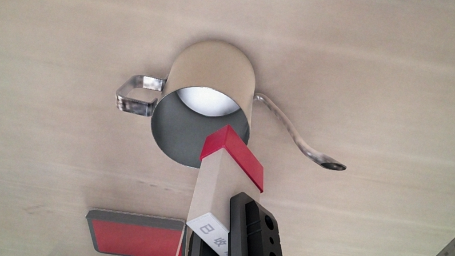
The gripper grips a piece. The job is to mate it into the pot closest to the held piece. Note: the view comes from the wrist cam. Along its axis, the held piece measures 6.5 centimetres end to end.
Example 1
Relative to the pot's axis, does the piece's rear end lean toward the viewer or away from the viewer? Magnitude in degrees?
toward, 2°
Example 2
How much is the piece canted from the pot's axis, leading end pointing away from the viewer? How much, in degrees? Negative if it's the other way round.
2
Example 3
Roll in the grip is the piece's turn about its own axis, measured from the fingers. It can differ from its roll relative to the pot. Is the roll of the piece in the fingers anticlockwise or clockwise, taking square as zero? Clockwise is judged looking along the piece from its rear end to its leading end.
clockwise
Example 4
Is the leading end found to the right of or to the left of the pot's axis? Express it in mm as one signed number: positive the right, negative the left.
24
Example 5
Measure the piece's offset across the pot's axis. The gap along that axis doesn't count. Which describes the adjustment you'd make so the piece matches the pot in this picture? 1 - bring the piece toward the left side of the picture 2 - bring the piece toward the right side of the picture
1
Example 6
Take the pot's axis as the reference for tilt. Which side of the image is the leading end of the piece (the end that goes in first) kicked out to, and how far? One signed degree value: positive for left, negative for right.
-3°
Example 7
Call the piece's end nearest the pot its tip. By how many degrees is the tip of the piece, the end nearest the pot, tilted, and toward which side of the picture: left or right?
3° to the right
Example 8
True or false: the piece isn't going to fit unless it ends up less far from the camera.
True
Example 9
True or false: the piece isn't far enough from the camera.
False
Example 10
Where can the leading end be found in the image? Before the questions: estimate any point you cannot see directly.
(235, 152)
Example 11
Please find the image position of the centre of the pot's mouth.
(200, 131)
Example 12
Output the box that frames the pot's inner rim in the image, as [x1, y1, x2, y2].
[151, 87, 248, 168]
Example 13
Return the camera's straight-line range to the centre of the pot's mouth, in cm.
17.6 cm
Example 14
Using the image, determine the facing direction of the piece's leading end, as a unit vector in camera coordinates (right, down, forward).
[0.11, -0.51, 0.86]
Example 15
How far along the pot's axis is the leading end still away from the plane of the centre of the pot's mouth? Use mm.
8 mm
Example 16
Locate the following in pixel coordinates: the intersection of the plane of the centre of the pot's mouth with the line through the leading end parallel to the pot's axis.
(236, 144)
